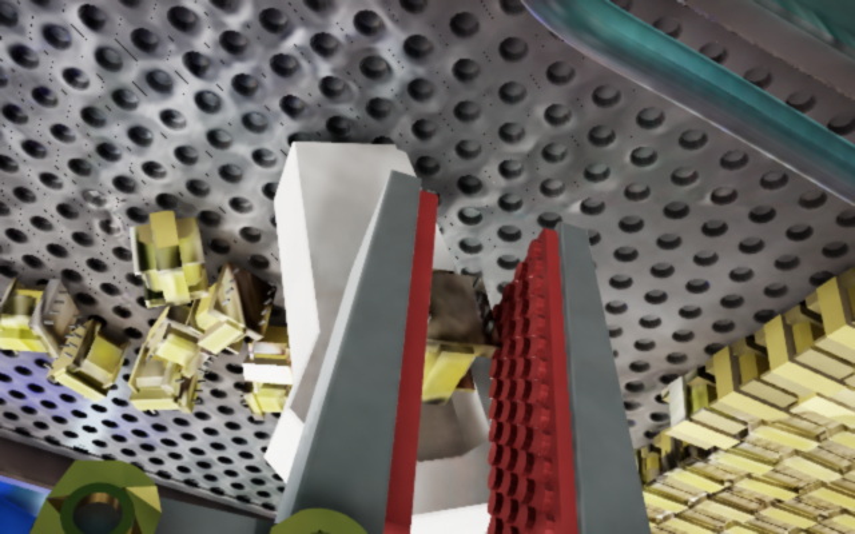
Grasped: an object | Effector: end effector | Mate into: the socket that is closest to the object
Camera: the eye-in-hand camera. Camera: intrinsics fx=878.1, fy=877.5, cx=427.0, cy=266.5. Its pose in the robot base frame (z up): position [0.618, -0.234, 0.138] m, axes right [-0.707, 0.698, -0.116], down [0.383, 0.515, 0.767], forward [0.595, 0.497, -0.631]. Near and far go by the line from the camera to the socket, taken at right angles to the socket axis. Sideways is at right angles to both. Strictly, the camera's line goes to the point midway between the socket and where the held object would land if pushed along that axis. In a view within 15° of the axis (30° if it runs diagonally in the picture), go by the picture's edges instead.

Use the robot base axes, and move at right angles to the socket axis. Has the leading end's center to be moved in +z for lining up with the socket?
yes
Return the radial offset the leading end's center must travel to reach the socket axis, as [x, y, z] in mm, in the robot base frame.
[-0.9, 1.9, 4.0]
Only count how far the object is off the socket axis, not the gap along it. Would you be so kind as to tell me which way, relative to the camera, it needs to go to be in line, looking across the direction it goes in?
Toward the camera
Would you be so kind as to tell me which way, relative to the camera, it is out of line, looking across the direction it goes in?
Away from the camera
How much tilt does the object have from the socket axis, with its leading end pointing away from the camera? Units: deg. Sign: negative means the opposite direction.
-8
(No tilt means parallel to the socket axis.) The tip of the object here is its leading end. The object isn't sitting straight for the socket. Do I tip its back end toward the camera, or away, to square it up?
Toward
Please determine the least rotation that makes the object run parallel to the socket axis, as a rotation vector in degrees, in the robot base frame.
[-4, 8, -1]
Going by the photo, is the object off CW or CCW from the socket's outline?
It's off 10° CW.
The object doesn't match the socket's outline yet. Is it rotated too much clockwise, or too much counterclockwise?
It's rotated too much clockwise.
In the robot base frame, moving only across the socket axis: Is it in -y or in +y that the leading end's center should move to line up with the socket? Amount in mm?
+y, 1.9 mm
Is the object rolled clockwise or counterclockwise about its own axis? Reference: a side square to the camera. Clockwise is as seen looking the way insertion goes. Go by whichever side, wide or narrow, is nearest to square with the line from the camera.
counterclockwise
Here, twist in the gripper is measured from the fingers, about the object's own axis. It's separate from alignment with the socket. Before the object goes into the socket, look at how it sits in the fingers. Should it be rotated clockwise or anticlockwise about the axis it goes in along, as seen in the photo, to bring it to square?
It should be rotated clockwise.
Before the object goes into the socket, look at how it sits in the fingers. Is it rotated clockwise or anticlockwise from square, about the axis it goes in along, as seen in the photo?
It's rotated anticlockwise from square.
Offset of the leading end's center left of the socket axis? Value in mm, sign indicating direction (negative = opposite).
3.4
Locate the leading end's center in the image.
(421, 361)
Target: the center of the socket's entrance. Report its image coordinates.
(422, 395)
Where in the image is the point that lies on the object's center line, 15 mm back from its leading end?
(452, 301)
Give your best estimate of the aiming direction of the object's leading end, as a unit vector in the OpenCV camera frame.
[-0.33, 0.69, 0.65]
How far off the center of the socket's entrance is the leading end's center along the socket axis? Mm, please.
3.7 mm
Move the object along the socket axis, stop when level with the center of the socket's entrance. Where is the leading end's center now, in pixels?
(414, 371)
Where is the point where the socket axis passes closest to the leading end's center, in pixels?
(429, 384)
